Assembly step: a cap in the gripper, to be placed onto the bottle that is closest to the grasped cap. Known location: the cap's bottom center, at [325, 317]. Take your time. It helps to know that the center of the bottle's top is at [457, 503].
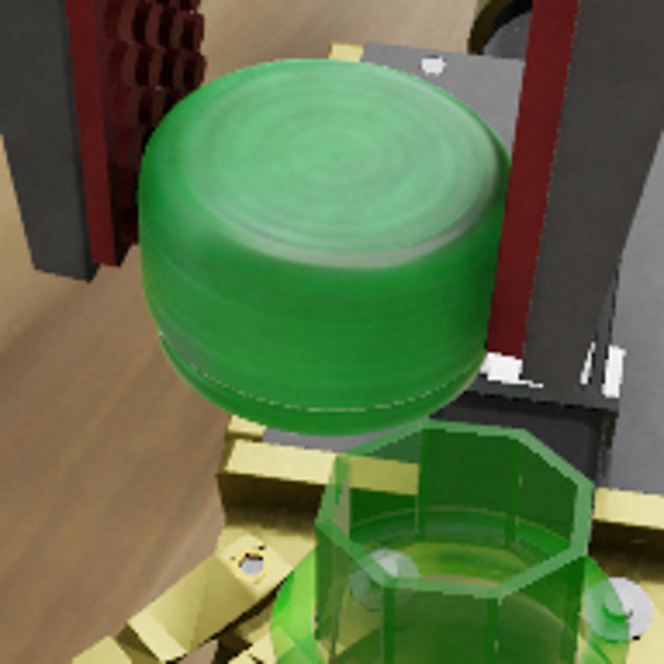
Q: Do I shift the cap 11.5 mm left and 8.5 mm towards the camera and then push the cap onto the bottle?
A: No. That move goes the wrong way. Tilt the cap's upper end 3° left and 10° away from the camera, pivoting on its bottom. Move the cap 11.5 mm right and 8.5 mm towards the camera. Then slide it straight on.
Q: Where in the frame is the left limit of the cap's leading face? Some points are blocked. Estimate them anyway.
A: [155, 305]
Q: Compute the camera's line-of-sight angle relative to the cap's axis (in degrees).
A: 47°
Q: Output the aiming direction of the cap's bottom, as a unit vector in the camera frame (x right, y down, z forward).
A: [-0.14, 0.68, 0.72]
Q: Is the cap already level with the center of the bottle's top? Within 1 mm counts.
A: No
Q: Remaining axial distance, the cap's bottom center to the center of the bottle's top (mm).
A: 13.0 mm
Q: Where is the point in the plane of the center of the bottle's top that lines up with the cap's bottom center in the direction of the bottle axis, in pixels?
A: [326, 439]
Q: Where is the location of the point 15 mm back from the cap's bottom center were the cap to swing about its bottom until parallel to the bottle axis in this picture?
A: [324, 158]
